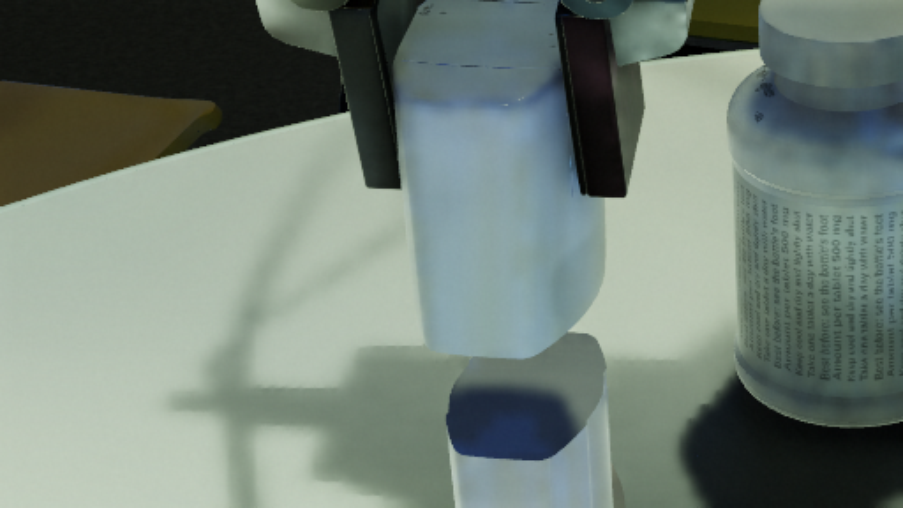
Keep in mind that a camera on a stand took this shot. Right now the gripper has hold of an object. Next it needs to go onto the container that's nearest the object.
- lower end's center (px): (510, 280)
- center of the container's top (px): (526, 391)
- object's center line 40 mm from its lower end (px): (496, 58)
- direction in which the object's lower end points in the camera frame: [0.07, 0.86, 0.51]
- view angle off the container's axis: 58°
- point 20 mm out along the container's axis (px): (518, 287)
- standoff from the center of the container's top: 24.7 mm
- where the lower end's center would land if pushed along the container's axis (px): (520, 410)
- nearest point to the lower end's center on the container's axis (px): (516, 262)
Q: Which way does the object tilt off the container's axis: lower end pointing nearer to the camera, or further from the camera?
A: further
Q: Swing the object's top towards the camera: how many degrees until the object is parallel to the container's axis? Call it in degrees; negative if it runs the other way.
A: -2
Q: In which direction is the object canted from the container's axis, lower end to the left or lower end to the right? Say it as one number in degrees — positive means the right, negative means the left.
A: 0
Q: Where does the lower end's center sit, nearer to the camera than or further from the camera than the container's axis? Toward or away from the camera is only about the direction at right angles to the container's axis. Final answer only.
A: nearer
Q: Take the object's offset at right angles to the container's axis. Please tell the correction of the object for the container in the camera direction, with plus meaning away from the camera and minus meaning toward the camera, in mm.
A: +5.7 mm
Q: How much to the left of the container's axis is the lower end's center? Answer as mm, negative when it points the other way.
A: 1.1
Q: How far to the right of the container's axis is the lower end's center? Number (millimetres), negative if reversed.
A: -1.1
